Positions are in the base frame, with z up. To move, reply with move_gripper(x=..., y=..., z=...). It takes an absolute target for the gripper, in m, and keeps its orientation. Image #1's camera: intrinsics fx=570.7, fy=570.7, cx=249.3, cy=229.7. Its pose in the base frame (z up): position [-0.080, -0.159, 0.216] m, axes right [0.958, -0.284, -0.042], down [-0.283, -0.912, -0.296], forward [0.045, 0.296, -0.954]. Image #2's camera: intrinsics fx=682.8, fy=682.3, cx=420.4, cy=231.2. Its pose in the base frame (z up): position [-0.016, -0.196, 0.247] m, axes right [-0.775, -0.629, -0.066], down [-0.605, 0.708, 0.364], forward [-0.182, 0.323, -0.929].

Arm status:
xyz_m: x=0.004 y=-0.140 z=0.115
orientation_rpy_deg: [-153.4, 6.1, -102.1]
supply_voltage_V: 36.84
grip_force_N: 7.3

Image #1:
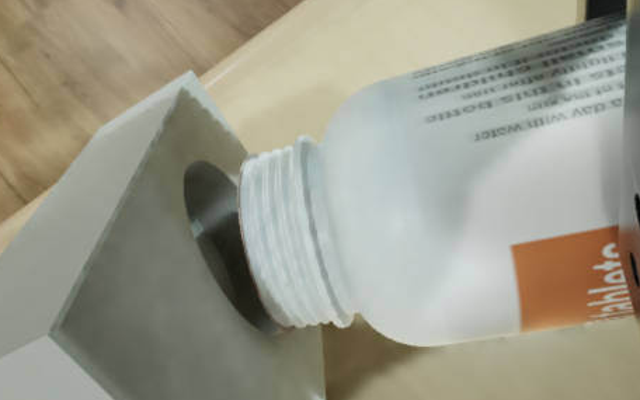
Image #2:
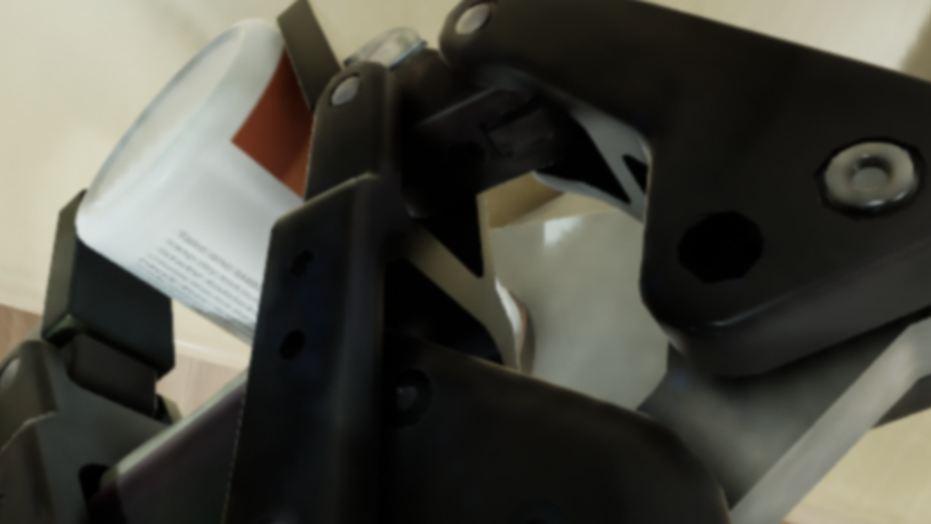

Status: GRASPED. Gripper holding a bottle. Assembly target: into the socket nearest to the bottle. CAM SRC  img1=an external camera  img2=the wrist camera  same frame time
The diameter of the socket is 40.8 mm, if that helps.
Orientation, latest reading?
[-153.4, 6.1, -102.1]
